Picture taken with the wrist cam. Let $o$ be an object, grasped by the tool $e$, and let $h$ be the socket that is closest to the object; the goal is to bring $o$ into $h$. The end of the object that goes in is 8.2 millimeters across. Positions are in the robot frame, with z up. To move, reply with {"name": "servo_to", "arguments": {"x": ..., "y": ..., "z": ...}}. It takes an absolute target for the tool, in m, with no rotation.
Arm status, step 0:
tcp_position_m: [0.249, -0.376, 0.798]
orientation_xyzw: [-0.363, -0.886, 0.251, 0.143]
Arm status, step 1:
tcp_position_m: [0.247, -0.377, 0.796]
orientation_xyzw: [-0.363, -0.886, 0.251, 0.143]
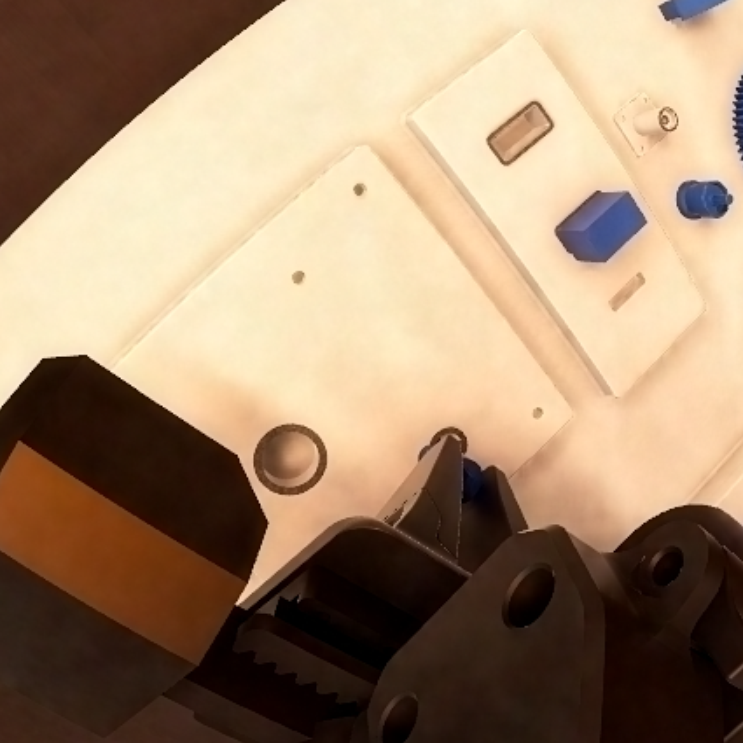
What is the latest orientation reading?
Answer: [-0.363, -0.886, 0.251, 0.143]

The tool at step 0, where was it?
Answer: [0.249, -0.376, 0.798]

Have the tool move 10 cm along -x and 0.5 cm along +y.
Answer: {"name": "servo_to", "arguments": {"x": 0.147, "y": -0.372, "z": 0.796}}
